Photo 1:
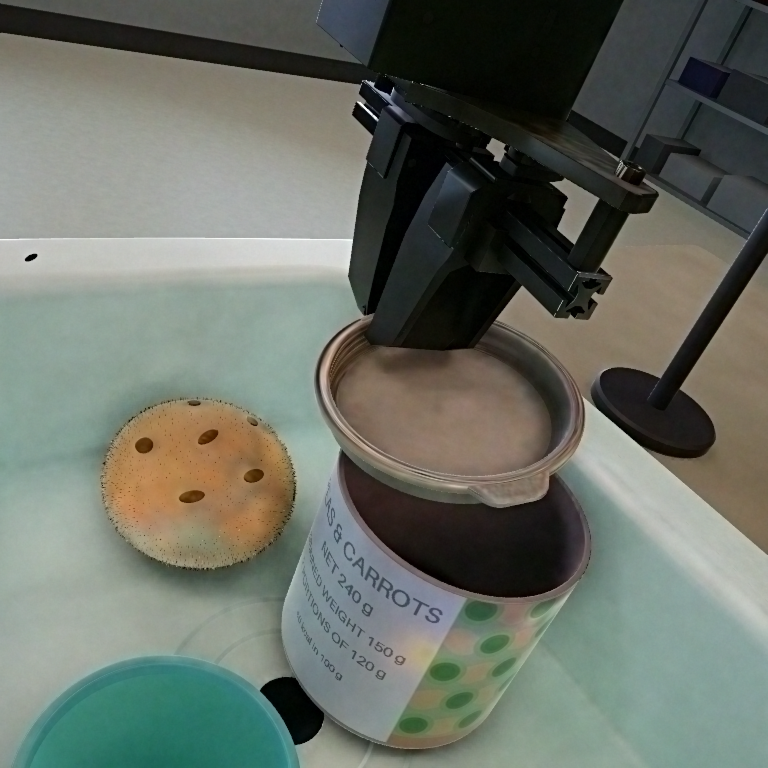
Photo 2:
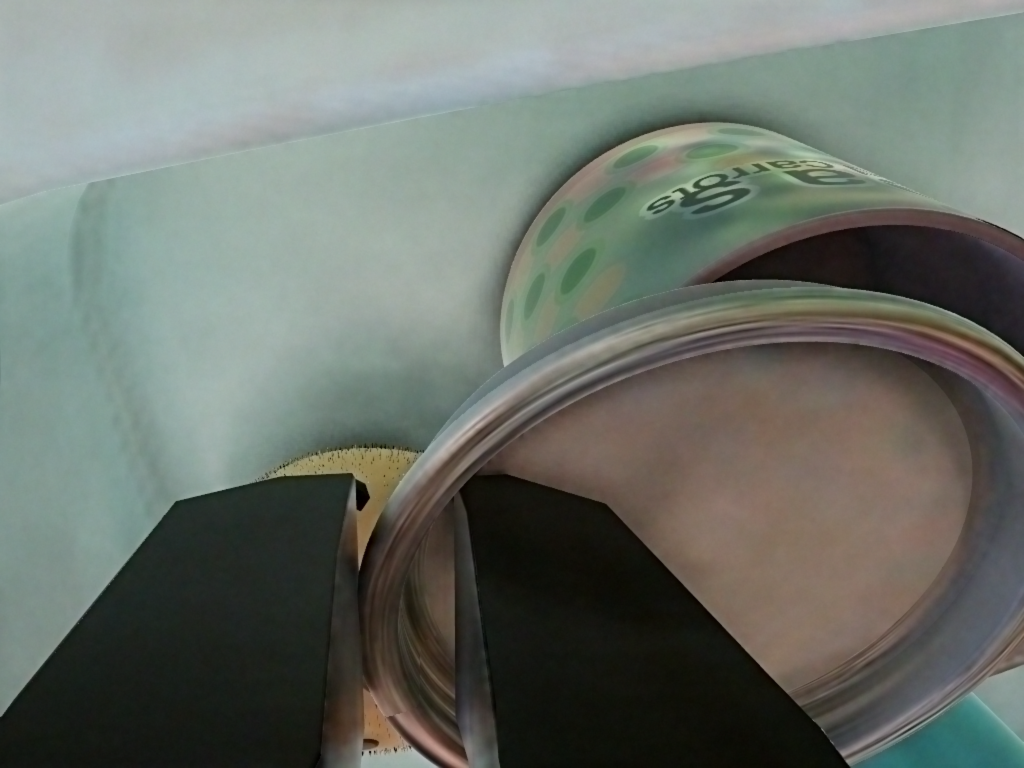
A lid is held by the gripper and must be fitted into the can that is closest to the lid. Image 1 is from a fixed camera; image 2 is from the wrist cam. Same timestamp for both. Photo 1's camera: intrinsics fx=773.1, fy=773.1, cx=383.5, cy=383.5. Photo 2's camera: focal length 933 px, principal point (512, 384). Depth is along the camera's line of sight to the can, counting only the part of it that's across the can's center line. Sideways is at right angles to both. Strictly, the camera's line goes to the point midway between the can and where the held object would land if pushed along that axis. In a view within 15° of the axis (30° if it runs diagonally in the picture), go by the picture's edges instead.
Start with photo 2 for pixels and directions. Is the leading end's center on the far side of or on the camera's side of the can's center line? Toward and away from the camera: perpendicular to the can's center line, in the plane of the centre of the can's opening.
Camera's side
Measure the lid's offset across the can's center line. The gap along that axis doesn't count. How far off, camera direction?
11.9 mm too close to the camera.
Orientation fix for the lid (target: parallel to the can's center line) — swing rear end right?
Yes
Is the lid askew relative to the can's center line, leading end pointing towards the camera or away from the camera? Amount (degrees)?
10 degrees towards
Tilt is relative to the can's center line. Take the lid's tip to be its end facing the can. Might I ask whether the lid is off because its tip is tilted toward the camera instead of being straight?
Yes
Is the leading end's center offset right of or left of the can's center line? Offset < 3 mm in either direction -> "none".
Left
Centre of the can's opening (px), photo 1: (466, 493)
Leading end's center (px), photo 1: (444, 412)
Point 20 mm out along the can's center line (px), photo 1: (499, 429)
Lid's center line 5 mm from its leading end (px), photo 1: (447, 397)
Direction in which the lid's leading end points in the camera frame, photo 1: [-0.12, 0.75, 0.64]
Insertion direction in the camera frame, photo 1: [-0.31, 0.79, 0.54]
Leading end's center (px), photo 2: (695, 542)
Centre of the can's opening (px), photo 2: (841, 495)
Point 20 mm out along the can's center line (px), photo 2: (940, 610)
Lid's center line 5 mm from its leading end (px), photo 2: (711, 581)
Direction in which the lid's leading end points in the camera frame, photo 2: [-0.12, -0.58, 0.80]
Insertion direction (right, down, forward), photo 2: [-0.11, -0.40, 0.91]
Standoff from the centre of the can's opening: 8.8 mm
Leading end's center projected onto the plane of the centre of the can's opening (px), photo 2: (671, 496)
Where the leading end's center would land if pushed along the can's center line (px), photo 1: (431, 439)
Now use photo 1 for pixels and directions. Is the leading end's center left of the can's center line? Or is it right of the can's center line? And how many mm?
13.1 mm left
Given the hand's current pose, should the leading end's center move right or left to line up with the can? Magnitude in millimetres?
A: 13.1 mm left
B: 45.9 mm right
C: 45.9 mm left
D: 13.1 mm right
D
